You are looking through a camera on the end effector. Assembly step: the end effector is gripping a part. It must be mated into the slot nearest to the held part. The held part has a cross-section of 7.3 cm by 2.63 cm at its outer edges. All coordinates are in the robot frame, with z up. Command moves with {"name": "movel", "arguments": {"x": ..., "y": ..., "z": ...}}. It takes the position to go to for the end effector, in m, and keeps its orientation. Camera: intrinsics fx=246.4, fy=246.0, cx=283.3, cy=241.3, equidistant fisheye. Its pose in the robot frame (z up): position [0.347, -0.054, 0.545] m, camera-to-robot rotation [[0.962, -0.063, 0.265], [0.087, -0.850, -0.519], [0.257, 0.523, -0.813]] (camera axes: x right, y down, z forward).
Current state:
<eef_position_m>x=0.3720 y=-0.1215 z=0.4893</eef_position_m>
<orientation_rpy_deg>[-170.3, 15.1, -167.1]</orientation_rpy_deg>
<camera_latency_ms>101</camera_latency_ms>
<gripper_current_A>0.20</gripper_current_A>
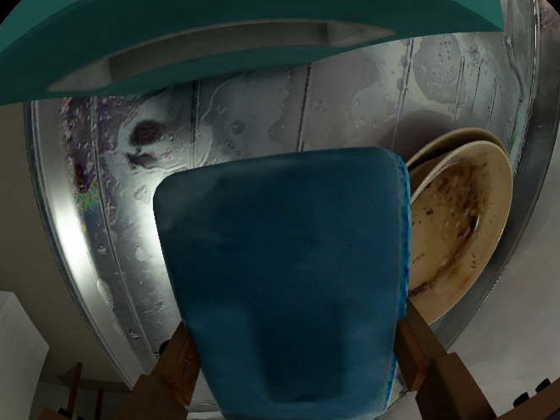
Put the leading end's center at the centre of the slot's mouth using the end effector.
{"name": "movel", "arguments": {"x": 0.3550, "y": -0.0877, "z": 0.4867}}

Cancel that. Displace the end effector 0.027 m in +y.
{"name": "movel", "arguments": {"x": 0.3720, "y": -0.0945, "z": 0.4893}}
